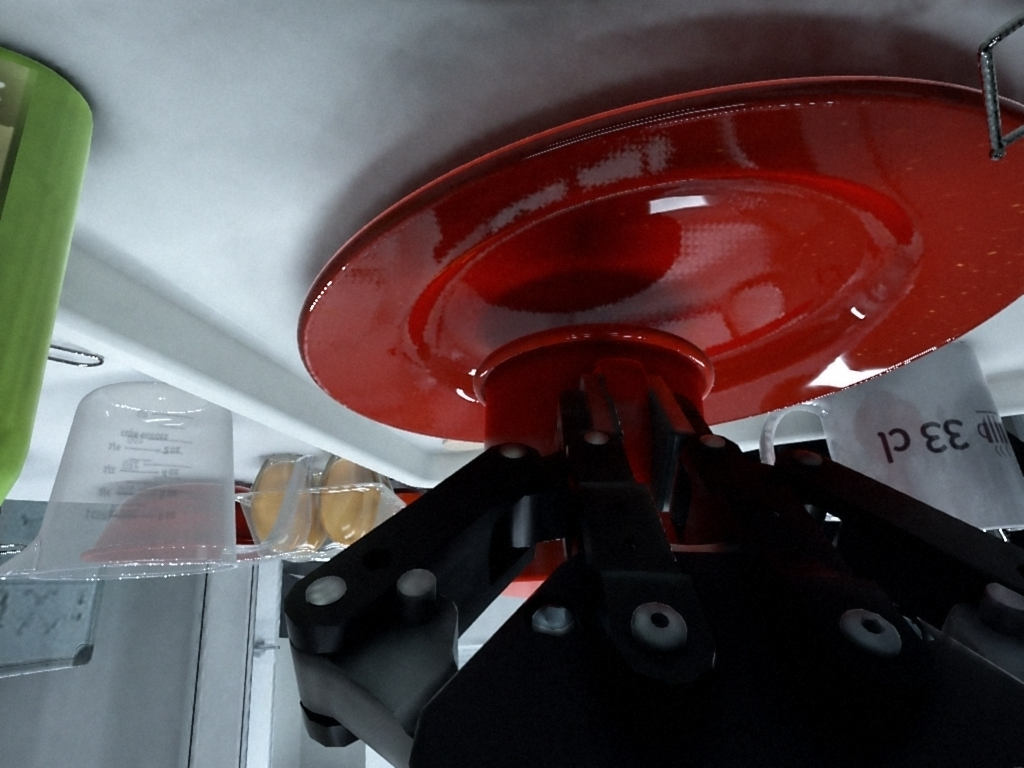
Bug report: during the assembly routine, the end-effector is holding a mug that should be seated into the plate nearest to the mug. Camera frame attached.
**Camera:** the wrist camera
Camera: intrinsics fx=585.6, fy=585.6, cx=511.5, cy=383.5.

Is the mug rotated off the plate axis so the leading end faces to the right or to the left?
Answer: Right
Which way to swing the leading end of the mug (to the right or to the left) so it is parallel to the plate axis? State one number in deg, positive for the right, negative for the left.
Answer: -5
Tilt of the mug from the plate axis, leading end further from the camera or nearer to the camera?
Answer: Further
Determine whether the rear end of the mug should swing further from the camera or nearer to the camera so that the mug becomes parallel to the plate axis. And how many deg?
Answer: 6° further
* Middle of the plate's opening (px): [656, 356]
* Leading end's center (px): [590, 378]
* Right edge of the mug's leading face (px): [711, 369]
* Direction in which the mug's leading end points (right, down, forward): [0.03, -0.91, 0.41]
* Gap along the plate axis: 5 mm
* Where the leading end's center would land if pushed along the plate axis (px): [589, 365]
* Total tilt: 8°
